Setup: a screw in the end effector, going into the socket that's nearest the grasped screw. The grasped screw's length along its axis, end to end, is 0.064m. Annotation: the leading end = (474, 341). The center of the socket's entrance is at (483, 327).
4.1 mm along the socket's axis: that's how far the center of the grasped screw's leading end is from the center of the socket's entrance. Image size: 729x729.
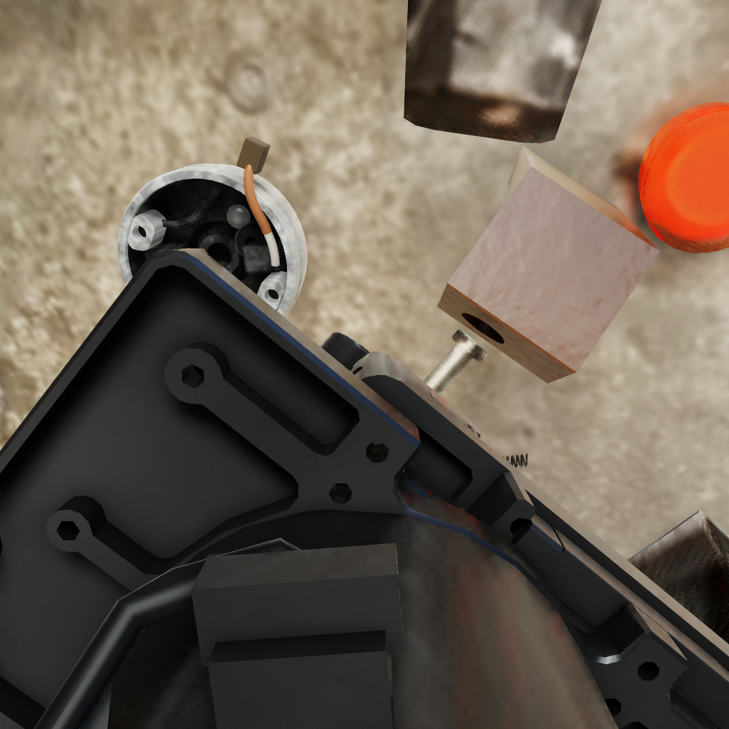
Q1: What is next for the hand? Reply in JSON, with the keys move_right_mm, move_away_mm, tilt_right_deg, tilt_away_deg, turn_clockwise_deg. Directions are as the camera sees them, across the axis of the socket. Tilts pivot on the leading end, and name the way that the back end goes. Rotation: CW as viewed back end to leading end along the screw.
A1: {"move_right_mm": 0.0, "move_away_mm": 0.1, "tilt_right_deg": 7, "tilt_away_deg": -15, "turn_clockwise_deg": 0}
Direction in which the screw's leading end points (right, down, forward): [0.65, -0.74, -0.17]
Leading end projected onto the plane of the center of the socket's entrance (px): (483, 327)
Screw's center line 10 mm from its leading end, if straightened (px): (450, 374)
